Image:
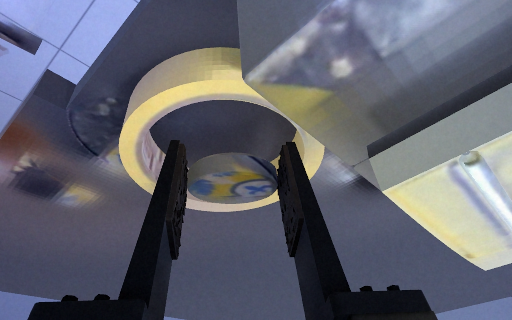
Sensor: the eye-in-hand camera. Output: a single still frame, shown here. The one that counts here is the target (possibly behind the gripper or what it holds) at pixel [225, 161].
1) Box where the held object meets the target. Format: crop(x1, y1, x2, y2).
crop(80, 0, 390, 310)
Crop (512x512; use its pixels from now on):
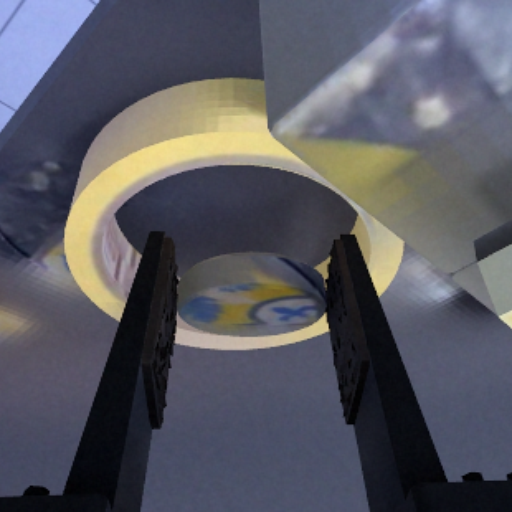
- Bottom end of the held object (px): [252, 281]
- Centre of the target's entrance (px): [239, 266]
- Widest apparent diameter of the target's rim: 269 px
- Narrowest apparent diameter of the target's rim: 170 px
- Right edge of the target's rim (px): [369, 263]
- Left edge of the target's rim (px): [103, 269]
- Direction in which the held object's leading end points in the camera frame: [-0.04, -0.90, 0.43]
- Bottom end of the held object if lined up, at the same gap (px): [239, 279]
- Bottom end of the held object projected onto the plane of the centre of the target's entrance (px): [252, 268]
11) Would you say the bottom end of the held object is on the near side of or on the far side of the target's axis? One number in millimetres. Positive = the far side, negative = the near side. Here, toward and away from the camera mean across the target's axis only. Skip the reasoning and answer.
1.2
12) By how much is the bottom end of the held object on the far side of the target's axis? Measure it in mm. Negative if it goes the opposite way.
1.2
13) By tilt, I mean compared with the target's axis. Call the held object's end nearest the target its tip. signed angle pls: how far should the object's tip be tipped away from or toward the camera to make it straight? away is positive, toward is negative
+14°
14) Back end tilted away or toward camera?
away
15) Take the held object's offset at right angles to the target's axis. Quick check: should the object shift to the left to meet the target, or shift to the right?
It should shift to the left.
